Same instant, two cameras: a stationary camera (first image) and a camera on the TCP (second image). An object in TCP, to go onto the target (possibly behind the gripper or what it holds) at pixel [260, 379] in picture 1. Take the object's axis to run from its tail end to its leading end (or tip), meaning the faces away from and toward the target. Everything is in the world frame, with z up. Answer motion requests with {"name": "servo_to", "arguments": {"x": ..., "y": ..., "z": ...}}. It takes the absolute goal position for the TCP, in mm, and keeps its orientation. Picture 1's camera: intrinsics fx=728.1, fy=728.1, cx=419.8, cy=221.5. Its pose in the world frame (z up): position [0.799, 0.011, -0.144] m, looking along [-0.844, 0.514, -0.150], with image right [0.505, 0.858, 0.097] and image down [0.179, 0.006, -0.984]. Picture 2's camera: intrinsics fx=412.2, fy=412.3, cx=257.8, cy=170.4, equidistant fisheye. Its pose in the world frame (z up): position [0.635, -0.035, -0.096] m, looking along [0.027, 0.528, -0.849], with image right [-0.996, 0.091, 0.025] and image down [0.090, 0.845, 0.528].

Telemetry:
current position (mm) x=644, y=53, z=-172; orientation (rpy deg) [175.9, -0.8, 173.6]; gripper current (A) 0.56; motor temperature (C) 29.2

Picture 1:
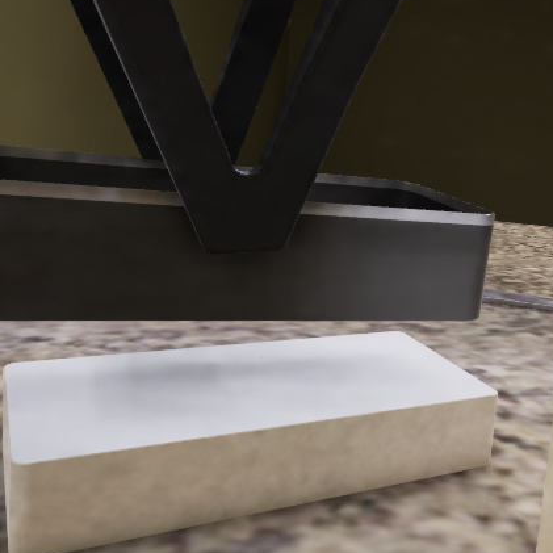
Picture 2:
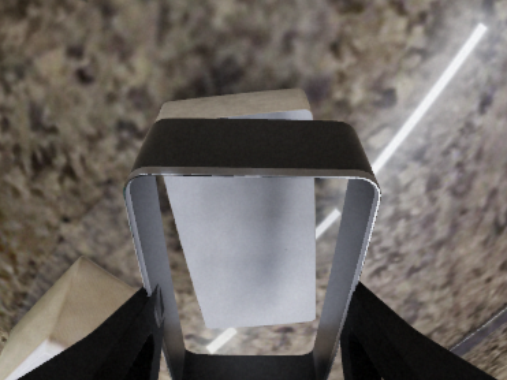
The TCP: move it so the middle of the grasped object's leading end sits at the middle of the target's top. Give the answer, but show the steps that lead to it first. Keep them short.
Now at x=644, y=53, z=-172
Move by x=1, y=9, z=-22
x: 644 + 1 = 645
y: 53 + 9 = 62
z: -172 - 22 = -194
Answer: {"name": "servo_to", "arguments": {"x": 645, "y": 62, "z": -194}}
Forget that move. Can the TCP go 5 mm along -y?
{"name": "servo_to", "arguments": {"x": 644, "y": 48, "z": -172}}
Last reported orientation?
[175.9, -0.8, 173.6]
